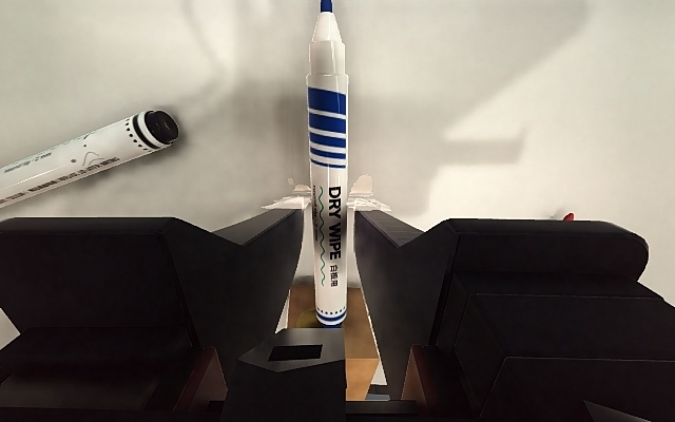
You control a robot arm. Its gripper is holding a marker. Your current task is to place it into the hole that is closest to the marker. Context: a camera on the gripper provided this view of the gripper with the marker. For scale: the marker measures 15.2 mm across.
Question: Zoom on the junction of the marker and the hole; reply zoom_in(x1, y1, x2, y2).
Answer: zoom_in(260, 210, 440, 390)
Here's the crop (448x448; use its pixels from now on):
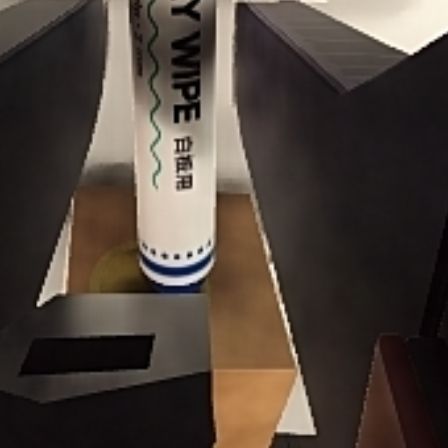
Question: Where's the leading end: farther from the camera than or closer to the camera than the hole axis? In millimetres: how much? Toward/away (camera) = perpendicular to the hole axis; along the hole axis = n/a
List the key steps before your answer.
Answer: Leading end at (177, 274), hole at (150, 287)
Gap along the axis ≈ 4.5 mm
Pushed straight in, it lands at (173, 289)
Its miss has a component of 4.2 px farther from the camera
Scale that way ≈ 4.03 px/mm
Offset = 4.2 / 4.03 = 1.0 mm
Answer: Farther, 1.0 mm
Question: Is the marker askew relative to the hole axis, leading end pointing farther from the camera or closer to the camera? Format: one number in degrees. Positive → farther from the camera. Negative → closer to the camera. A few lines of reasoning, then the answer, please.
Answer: If it were straight, the marker would be seen about 41° from end-on
It's seen about 45° from end-on
Its back end leans 45 - 41 = 4° farther from the camera, so its leading end points closer to the camera
Answer: -4
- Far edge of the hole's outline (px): (160, 248)
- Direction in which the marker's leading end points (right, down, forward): [0.00, 0.93, 0.37]
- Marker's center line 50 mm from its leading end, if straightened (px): (224, 72)
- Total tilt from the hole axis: 11 degrees
